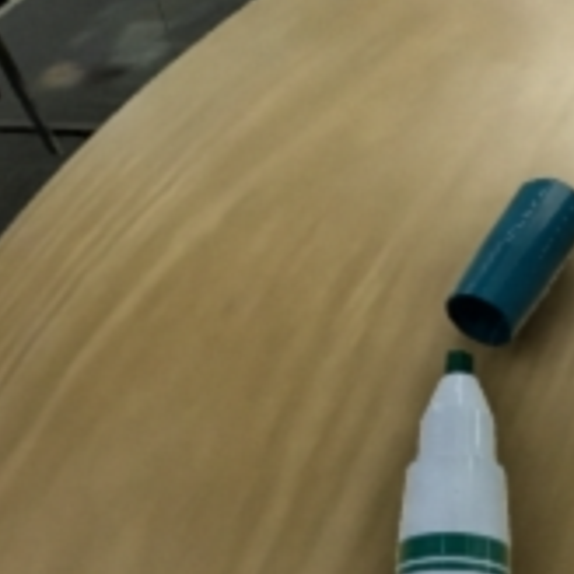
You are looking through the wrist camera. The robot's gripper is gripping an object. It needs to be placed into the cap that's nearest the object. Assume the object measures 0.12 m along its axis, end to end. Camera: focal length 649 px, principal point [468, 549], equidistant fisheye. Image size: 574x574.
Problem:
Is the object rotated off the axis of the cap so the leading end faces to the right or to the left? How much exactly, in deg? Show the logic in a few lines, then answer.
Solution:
Leading end at [457, 349]
30 mm back along its center line: [451, 507]
If it were straight, that would be at [370, 487]
The difference has a component of 78.5 px to the right
At about 6.3 px/mm, that's 78.5 / 6.3 = 12.5 mm
Its rear end leans asin(12.5 / 30) = 25° that way, so its leading end points to the left
Answer: Left, 25°
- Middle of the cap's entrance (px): [478, 320]
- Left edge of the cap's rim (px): [448, 302]
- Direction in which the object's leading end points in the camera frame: [0.02, -0.95, 0.30]
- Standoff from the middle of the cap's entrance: 7.9 mm
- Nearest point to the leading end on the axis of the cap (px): [458, 351]
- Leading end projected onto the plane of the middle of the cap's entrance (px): [477, 318]
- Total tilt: 26°
